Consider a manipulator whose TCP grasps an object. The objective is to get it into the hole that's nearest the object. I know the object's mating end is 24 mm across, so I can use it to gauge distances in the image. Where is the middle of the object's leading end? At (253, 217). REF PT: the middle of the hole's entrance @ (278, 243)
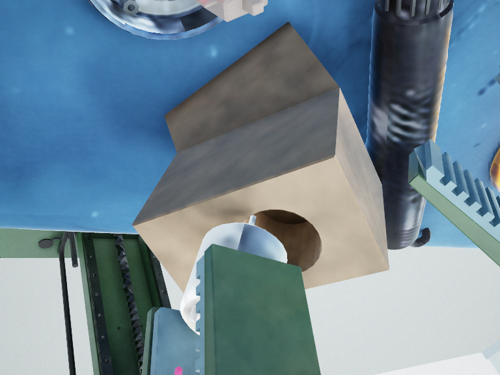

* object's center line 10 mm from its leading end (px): (246, 242)
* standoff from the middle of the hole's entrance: 2.1 mm
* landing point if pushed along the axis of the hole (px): (254, 213)
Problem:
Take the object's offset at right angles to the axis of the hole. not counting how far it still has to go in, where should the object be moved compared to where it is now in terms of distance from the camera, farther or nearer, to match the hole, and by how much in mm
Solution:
farther, 9.5 mm
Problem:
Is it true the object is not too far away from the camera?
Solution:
Yes
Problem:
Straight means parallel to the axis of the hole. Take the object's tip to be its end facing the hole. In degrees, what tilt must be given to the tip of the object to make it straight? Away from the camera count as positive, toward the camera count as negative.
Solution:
+8°
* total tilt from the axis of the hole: 8°
